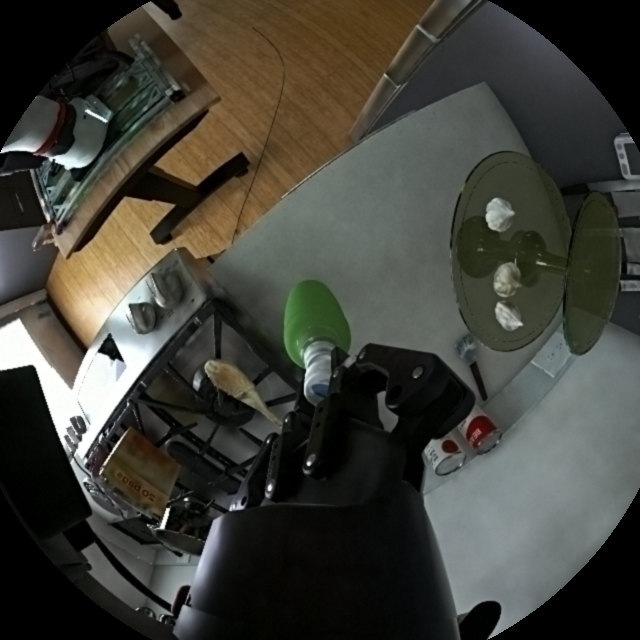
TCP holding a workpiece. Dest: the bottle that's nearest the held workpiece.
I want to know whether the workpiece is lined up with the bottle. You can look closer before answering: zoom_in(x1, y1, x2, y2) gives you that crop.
zoom_in(290, 310, 390, 410)
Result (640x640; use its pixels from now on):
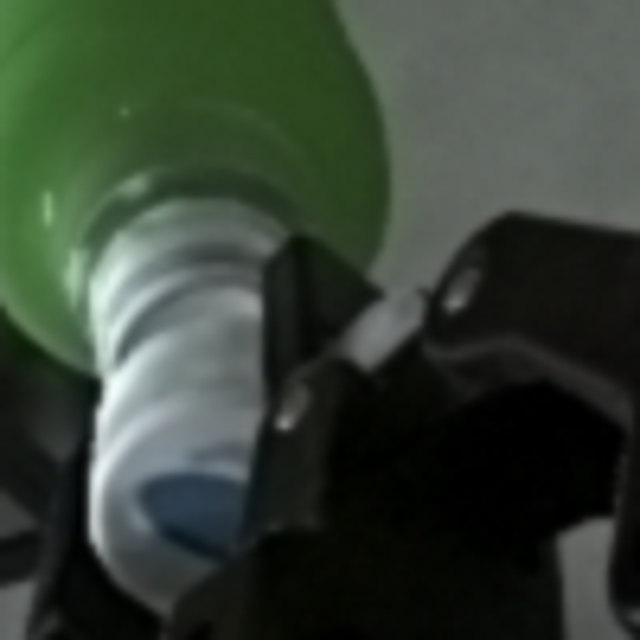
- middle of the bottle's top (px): (215, 372)
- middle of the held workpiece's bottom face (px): (234, 435)
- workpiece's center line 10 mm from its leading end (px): (234, 485)
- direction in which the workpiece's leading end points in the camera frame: [0.02, -0.32, 0.95]
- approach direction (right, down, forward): [-0.09, -0.32, 0.94]
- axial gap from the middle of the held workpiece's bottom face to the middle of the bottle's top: 17.9 mm
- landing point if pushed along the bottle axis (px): (216, 355)
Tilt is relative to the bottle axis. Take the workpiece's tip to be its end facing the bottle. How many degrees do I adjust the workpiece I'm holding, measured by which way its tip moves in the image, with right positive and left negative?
-6°
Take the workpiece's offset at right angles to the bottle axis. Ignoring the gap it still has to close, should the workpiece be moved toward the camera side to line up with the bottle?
No
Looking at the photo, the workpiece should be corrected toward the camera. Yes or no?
No
